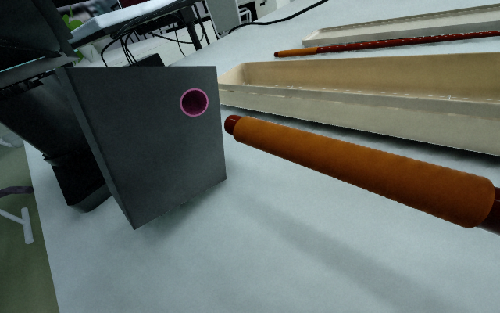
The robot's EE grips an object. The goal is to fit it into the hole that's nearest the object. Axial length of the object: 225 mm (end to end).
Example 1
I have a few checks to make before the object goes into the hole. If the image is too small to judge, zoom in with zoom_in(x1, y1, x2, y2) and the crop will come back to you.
zoom_in(170, 40, 340, 210)
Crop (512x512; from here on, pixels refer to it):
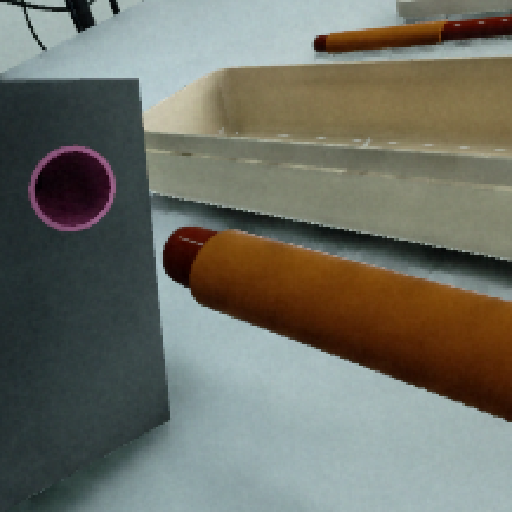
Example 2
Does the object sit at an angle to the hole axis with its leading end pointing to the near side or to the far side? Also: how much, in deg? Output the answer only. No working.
2° to the near side
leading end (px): (176, 251)
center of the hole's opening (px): (74, 189)
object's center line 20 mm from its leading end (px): (316, 297)
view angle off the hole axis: 32°
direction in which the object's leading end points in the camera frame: [-0.75, -0.33, 0.57]
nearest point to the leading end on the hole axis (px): (184, 210)
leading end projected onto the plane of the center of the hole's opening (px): (69, 223)
